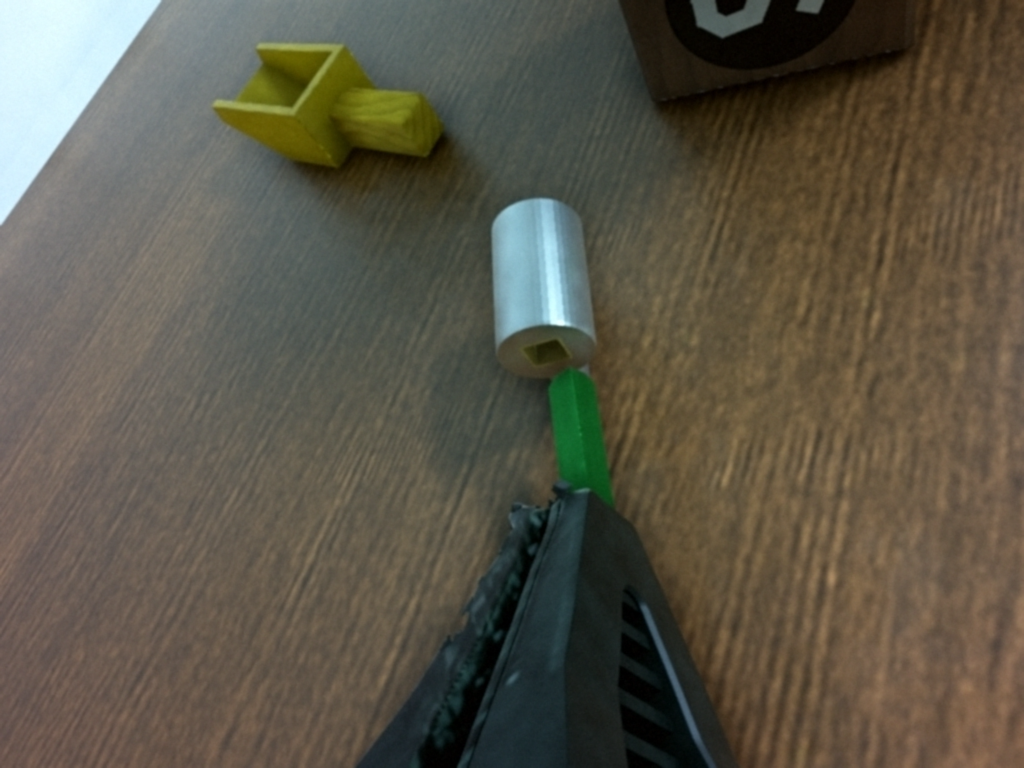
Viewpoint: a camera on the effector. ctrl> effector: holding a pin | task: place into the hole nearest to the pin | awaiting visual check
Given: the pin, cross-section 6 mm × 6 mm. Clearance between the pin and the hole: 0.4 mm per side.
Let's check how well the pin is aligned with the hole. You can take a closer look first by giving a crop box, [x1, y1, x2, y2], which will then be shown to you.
[460, 310, 670, 520]
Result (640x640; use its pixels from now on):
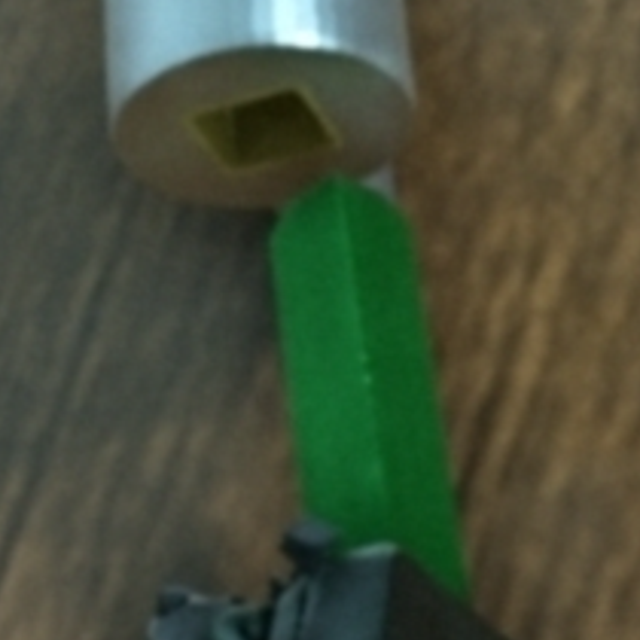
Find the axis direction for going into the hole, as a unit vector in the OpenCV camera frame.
[-0.04, -0.86, 0.51]
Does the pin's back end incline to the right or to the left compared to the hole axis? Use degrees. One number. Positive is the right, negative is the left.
2
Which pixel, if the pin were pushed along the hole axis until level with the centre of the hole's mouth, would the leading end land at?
[327, 122]
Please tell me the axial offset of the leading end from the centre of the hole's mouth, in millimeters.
5.0
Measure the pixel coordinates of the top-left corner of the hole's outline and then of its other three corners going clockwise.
[188, 117], [296, 87], [336, 143], [232, 171]
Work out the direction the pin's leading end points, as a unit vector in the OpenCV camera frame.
[-0.08, -0.86, 0.50]
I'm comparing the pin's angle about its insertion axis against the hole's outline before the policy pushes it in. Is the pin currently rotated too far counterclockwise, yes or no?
Yes.
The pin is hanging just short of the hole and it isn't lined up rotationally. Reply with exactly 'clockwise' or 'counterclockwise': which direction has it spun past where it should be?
counterclockwise
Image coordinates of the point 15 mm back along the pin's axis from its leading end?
[367, 429]
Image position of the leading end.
[334, 194]
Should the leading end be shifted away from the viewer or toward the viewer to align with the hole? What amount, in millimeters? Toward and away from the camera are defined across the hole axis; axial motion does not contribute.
0.3 mm away
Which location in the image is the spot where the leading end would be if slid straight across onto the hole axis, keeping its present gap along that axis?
[268, 202]
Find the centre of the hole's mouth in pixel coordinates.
[263, 130]
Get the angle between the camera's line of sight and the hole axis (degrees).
57
